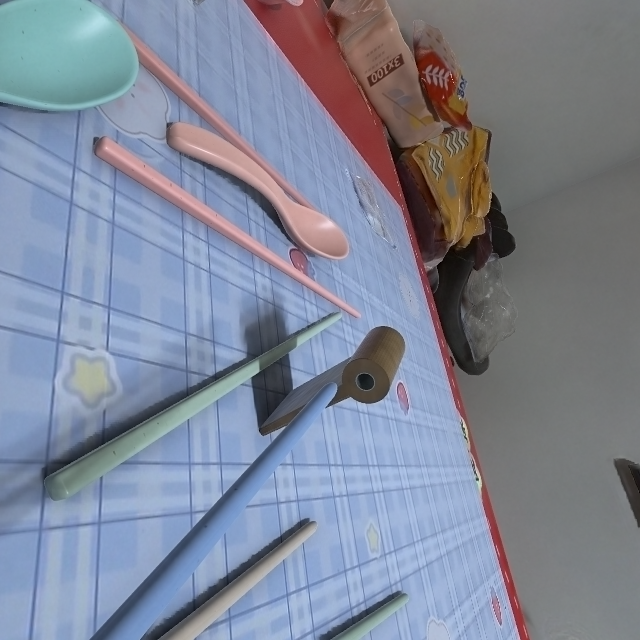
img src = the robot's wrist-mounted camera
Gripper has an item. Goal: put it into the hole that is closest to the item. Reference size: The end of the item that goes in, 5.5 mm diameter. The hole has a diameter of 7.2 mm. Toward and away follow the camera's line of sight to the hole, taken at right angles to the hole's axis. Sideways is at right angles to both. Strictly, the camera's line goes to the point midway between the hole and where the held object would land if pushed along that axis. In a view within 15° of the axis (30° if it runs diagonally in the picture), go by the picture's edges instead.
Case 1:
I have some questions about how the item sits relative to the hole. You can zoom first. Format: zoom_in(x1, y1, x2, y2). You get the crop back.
zoom_in(300, 300, 410, 410)
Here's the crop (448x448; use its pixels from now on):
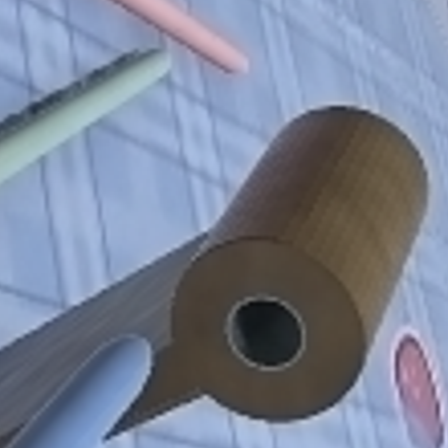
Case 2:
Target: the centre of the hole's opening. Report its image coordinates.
[265, 333]
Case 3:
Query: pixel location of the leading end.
[141, 343]
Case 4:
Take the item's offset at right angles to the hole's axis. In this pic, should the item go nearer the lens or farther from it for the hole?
Farther
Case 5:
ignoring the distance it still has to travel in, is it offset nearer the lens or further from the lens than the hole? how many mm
nearer the lens, 2.9 mm
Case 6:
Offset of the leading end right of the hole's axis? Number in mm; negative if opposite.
-9.4
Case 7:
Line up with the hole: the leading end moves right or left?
Right
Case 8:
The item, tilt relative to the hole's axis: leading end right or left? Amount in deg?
Right, 4°
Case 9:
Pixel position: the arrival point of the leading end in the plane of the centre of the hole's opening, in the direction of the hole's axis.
[196, 260]
